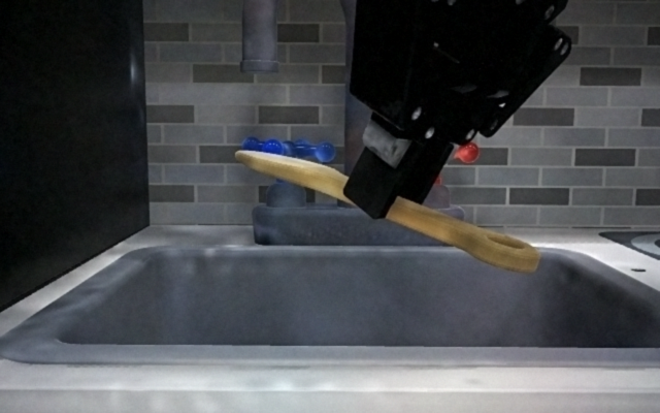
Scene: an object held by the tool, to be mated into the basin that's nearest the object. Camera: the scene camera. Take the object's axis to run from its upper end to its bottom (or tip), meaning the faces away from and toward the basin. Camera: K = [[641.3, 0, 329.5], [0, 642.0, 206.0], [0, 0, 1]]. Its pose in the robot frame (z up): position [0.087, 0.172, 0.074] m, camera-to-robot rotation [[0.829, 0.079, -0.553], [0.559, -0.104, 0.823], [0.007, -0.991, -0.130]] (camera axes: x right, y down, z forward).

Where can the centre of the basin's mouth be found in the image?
[366, 285]

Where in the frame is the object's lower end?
[364, 205]

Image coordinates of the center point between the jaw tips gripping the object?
[378, 206]

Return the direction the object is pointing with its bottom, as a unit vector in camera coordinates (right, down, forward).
[-0.24, 0.95, 0.21]

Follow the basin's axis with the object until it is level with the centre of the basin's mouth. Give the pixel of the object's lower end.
[363, 284]

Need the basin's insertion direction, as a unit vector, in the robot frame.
[0.00, 0.00, -1.00]

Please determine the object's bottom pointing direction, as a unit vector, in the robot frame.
[-0.24, -0.06, -0.97]

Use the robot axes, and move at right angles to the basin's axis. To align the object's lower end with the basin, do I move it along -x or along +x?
+x

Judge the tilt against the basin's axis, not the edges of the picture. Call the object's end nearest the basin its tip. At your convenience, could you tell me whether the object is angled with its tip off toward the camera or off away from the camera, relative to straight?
Away

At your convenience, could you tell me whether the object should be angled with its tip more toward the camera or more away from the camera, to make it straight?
Toward

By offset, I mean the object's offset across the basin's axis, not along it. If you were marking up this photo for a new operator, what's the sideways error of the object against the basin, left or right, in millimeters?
Left, 1.5 mm

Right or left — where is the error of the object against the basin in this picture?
Left

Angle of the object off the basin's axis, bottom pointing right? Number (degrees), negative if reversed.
-14

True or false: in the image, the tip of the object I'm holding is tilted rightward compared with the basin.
False
